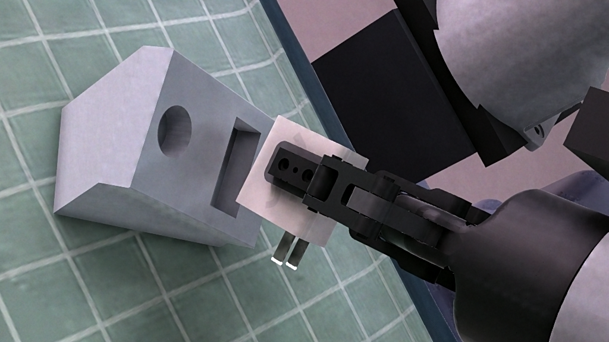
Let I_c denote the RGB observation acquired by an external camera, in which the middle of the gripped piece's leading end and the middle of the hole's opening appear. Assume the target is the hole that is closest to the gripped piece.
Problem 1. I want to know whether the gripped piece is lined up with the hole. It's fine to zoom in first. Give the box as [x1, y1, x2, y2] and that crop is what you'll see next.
[90, 40, 330, 280]
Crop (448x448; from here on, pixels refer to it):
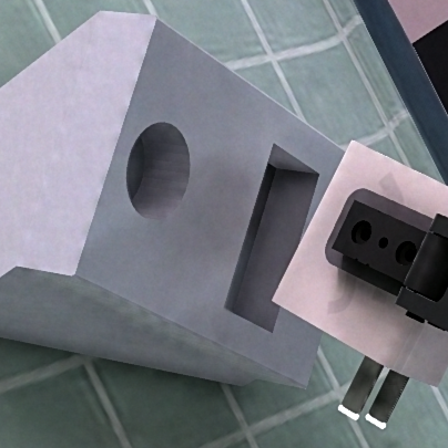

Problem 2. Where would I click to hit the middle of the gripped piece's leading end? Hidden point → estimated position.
(331, 228)

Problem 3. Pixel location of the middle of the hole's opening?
(273, 239)

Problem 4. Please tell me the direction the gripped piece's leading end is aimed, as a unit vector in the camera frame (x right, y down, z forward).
[-0.70, -0.37, 0.61]

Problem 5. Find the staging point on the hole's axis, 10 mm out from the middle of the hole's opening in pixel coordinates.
(301, 243)

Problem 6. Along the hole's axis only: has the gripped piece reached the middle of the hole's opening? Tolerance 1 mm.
no

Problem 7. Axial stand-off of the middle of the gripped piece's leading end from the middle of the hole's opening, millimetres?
24.1 mm

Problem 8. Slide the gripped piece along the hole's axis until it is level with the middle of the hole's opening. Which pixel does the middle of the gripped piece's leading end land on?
(261, 218)

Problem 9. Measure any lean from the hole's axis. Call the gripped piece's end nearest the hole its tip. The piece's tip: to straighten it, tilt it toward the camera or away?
Toward, by 7°.

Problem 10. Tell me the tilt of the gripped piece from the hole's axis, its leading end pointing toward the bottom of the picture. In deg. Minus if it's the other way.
-15

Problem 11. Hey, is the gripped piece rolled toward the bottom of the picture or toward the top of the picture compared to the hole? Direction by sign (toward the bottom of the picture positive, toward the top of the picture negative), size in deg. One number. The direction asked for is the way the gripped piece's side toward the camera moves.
+4

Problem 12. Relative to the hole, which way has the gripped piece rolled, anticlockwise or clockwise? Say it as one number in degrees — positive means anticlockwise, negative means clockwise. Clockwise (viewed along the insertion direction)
+4

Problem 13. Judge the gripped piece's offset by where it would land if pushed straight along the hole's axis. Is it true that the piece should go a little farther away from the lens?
Yes

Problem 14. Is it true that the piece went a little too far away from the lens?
No

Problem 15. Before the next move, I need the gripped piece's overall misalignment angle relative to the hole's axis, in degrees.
17
